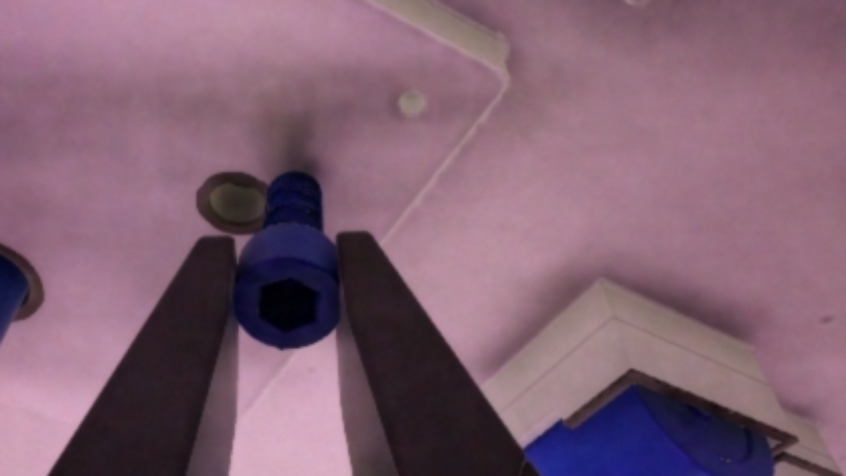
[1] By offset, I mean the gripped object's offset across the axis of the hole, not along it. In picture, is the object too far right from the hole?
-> Yes

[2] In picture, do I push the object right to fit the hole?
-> No

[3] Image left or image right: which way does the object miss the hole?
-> Image right

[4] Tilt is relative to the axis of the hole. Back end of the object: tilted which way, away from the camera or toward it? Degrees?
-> Toward the camera, 13°

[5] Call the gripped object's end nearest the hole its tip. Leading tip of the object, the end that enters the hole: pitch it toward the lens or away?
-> Toward the lens

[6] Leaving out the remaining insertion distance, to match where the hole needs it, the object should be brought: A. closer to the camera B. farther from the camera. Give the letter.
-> B

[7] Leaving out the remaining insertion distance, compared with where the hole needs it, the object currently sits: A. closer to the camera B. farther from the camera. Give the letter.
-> A
